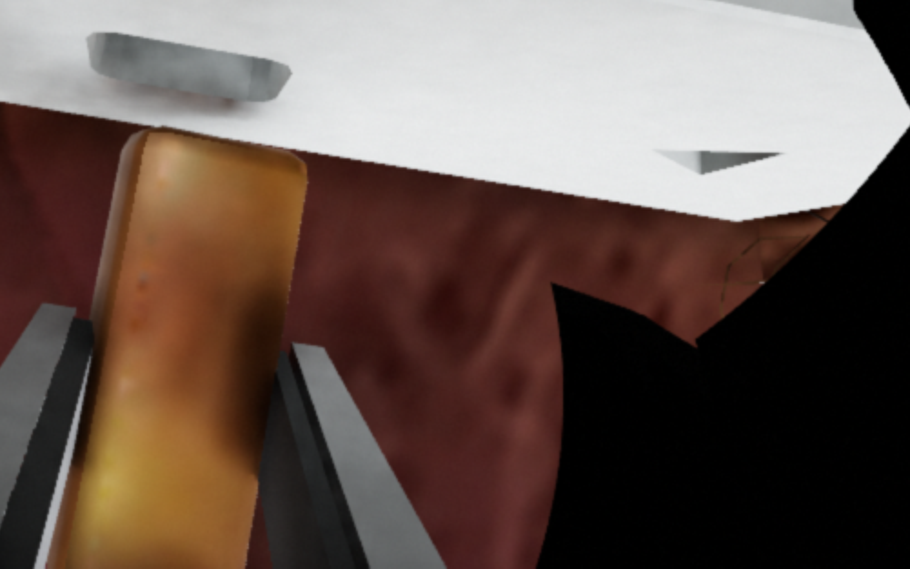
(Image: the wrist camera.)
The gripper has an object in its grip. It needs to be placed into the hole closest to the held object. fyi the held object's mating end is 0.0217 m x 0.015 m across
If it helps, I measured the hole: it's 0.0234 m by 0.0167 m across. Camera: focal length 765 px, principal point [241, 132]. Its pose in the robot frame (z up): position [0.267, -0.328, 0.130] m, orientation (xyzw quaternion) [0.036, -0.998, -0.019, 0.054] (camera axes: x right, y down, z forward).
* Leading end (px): [217, 140]
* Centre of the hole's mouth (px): [187, 70]
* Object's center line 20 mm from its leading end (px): [189, 303]
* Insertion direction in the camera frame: [0.13, -0.96, 0.25]
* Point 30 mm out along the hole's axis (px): [146, 330]
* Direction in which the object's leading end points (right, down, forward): [0.17, -0.98, 0.12]
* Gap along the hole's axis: 0.65 cm
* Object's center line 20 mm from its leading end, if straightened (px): [194, 304]
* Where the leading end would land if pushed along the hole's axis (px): [224, 91]
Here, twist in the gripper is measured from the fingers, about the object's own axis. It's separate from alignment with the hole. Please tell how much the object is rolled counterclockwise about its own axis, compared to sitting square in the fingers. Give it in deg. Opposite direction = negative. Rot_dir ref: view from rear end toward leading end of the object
-10
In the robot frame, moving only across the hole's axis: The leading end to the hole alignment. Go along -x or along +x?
+x
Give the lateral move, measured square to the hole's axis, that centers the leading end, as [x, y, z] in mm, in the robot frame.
[5.0, -2.1, 5.4]
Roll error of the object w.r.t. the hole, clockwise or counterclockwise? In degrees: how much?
11 deg clockwise
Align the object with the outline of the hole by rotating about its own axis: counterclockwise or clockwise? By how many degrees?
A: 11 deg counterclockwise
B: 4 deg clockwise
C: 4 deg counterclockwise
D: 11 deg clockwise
A
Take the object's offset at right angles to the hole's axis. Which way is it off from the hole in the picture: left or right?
Right
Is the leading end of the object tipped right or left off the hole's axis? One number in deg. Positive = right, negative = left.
2
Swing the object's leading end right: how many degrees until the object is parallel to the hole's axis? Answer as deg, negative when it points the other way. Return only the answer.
-2
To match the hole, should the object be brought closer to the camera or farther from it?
Closer
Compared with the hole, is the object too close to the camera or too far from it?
Too far
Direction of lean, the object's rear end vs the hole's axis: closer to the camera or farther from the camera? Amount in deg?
8 deg farther
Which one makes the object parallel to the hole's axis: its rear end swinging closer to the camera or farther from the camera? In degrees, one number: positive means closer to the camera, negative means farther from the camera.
8
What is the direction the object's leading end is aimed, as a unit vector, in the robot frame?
[-0.11, -0.98, -0.14]
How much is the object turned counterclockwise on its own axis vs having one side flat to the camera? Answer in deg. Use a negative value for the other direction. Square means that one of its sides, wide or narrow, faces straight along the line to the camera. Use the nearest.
-15
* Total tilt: 8 deg
